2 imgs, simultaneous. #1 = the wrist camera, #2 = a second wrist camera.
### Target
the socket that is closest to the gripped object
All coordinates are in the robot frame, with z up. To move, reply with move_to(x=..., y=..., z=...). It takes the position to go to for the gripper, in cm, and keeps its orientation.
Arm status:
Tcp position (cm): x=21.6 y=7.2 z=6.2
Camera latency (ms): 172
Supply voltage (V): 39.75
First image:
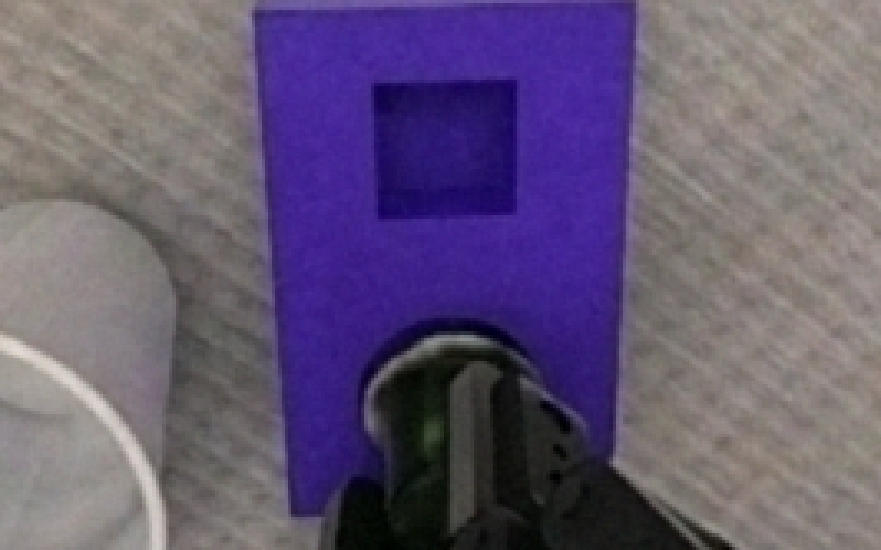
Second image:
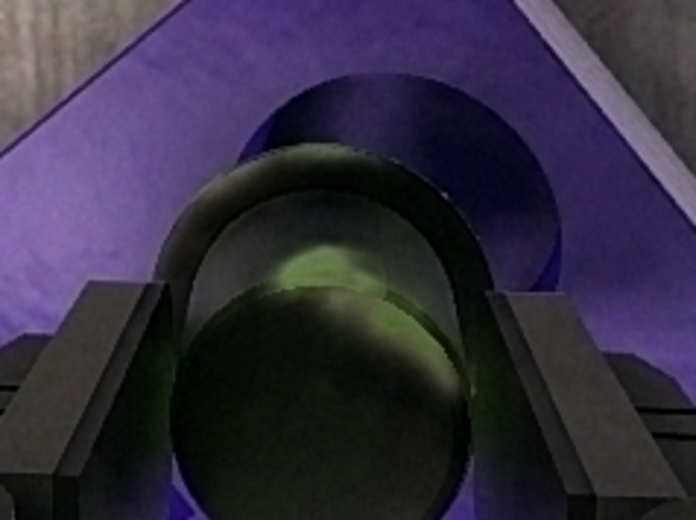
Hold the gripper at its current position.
move_to(x=21.6, y=7.2, z=6.2)
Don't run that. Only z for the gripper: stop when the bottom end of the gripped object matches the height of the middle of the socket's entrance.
move_to(x=21.6, y=7.2, z=4.9)
